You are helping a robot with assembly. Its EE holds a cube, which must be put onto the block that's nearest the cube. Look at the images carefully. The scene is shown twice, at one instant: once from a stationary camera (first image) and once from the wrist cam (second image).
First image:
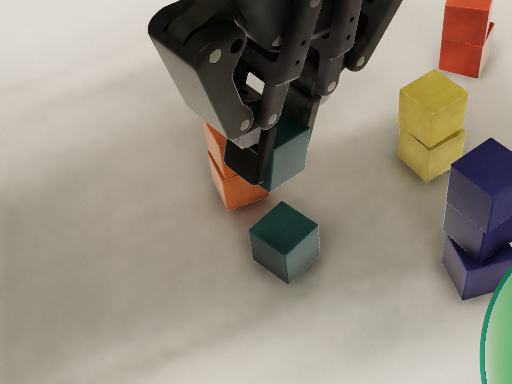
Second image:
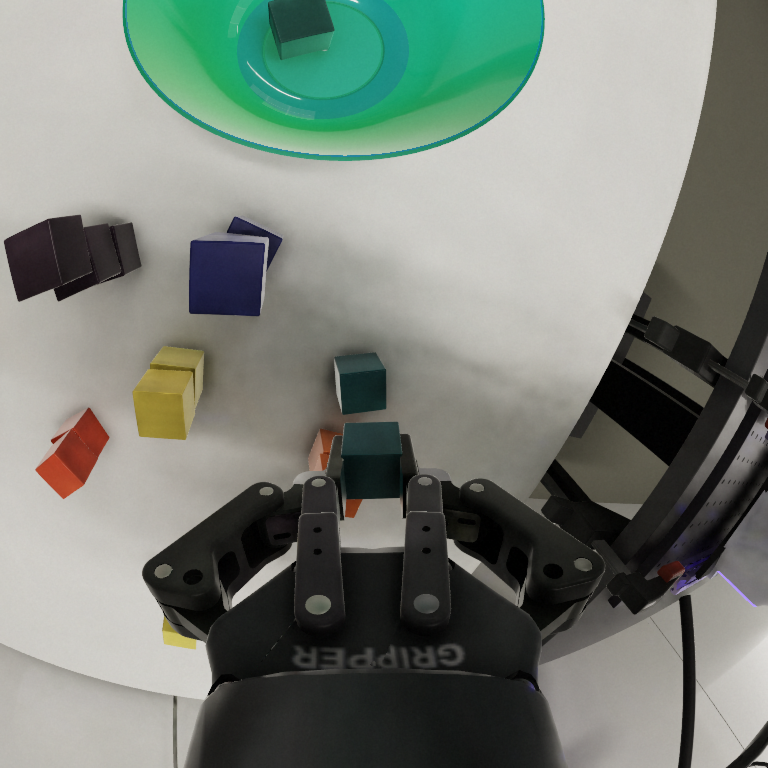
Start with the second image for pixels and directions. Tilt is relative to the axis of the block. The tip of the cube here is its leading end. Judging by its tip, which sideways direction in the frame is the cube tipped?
Right
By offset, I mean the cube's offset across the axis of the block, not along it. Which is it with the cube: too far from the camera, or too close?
Too far from the camera, 8.2 mm.
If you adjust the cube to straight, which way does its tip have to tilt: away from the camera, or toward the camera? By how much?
Toward the camera, 4 degrees
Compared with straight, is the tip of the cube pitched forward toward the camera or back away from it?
The tip is pitched back away from the camera.
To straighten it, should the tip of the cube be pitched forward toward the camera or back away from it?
The tip should be pitched forward toward the camera.
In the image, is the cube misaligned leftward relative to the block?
Yes
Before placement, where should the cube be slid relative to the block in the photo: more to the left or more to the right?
It should be slid more to the right.
